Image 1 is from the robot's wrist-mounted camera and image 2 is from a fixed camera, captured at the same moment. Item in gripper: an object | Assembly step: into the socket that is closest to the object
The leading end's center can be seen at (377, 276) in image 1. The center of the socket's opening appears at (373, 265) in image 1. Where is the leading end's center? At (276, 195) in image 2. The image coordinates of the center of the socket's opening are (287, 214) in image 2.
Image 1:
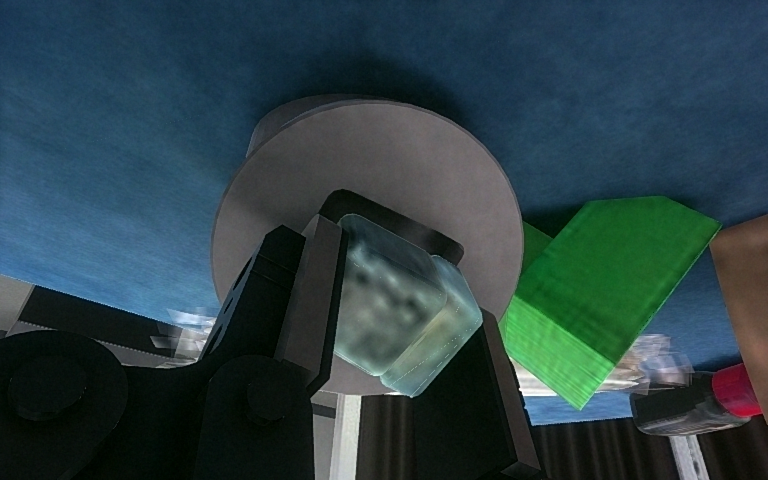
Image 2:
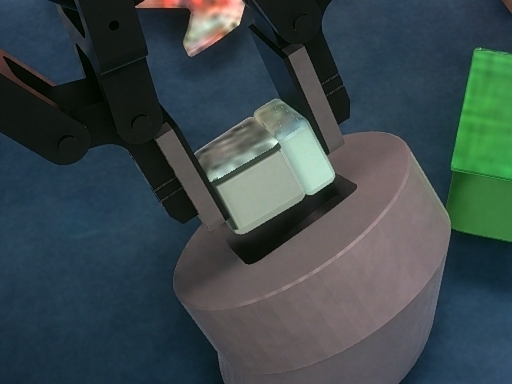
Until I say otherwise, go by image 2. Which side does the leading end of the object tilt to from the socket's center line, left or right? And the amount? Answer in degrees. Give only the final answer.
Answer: left, 4°
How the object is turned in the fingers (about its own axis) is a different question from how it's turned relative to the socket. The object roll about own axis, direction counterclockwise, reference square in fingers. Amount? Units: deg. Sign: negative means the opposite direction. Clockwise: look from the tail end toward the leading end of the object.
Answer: -1
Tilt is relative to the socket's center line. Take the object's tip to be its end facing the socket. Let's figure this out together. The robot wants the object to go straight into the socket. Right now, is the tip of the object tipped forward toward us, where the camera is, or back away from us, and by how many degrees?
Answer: Back away from us, 5 degrees.
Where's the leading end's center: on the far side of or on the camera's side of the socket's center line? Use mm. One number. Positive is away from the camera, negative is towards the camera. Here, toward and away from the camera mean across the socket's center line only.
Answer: 0.0
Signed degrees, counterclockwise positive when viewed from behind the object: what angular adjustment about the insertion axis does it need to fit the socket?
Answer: +4
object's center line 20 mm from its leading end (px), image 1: (388, 326)
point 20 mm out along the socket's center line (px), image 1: (383, 300)
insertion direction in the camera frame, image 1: [-0.12, -0.31, 0.94]
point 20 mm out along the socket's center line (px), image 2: (251, 159)
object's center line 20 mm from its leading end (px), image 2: (244, 139)
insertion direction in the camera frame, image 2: [0.51, 0.77, 0.38]
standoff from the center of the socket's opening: 6.8 mm
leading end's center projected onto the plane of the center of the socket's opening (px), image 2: (288, 213)
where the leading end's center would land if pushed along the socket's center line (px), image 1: (374, 265)
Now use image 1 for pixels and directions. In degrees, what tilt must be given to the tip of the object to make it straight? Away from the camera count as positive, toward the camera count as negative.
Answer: +6°
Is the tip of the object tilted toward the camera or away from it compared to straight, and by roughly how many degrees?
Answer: Toward the camera, 6°
